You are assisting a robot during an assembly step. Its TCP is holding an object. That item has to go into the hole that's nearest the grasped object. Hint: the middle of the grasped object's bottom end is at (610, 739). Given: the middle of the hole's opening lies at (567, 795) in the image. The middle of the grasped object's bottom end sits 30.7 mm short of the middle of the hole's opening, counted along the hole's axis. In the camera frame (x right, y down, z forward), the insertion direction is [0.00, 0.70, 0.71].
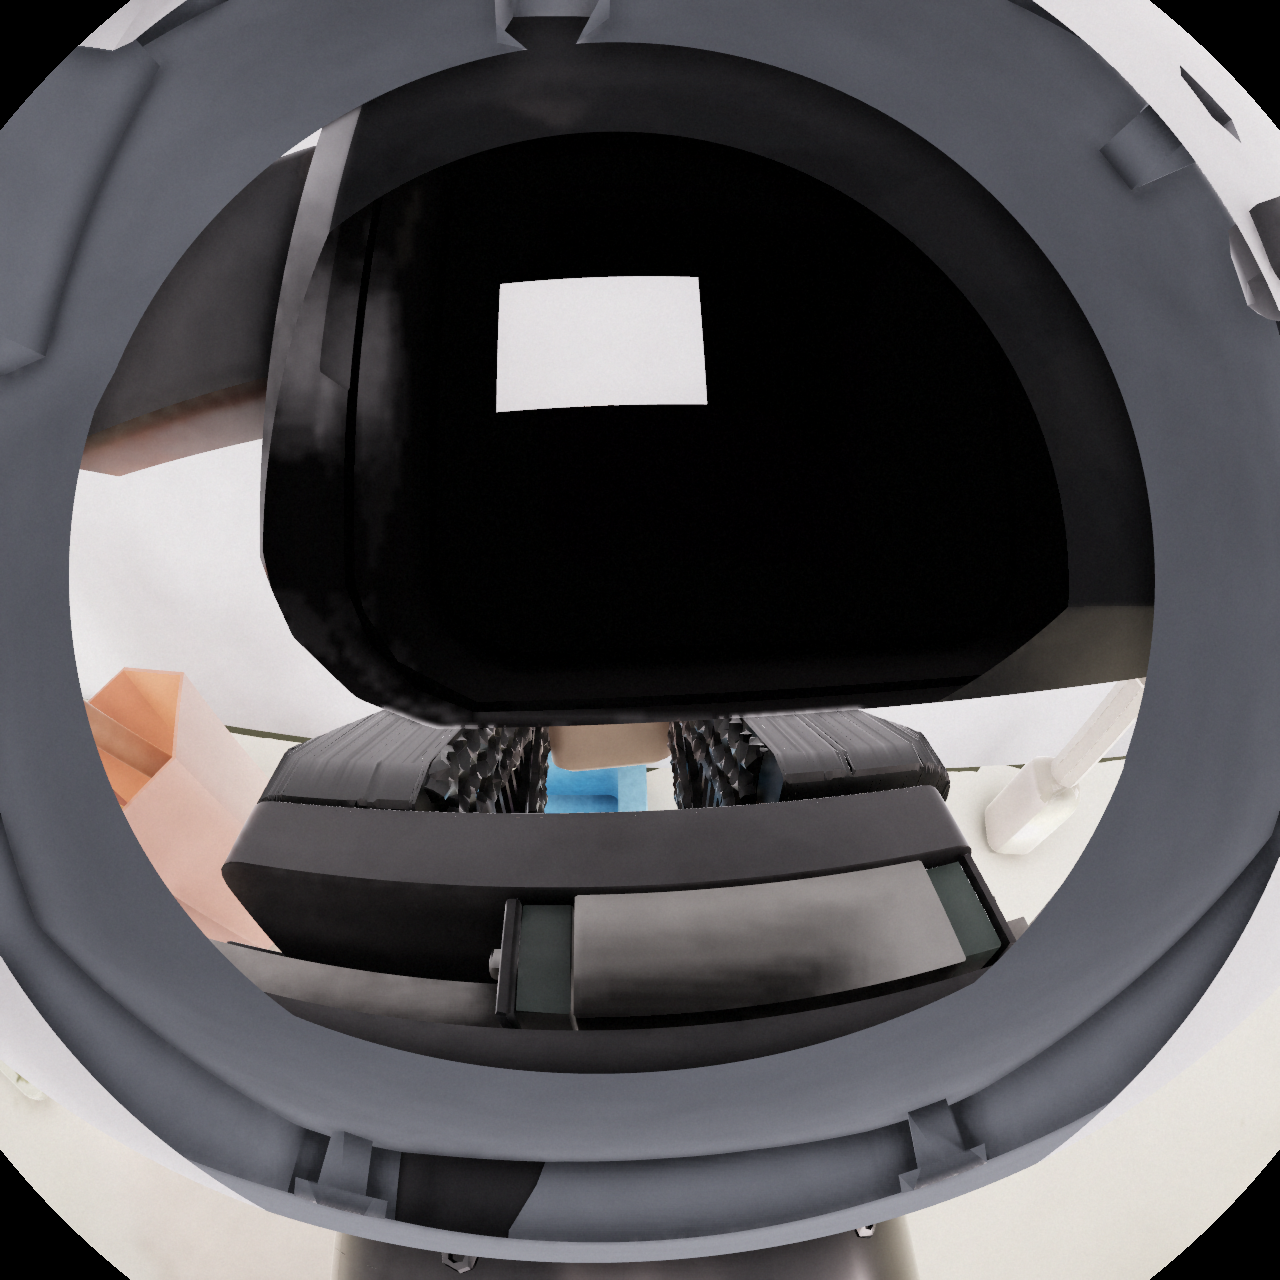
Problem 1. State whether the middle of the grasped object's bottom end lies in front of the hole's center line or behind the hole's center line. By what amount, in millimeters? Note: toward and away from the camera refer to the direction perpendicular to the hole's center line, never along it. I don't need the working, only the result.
3.5 mm in front

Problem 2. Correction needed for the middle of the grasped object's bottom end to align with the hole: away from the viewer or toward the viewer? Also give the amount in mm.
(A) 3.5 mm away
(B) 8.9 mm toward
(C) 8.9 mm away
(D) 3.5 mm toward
A

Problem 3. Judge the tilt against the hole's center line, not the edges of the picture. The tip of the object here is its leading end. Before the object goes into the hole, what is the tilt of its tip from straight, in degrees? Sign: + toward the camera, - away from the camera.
+12°

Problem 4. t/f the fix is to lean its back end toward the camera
true

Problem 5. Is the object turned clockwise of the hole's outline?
No.

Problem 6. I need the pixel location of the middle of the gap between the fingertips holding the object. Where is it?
(607, 663)

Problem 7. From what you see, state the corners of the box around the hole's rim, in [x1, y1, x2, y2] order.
[514, 761, 618, 832]

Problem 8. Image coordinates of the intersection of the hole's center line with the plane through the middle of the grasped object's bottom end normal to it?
(554, 735)

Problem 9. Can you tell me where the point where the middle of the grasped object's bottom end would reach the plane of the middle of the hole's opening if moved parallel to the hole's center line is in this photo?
(614, 800)
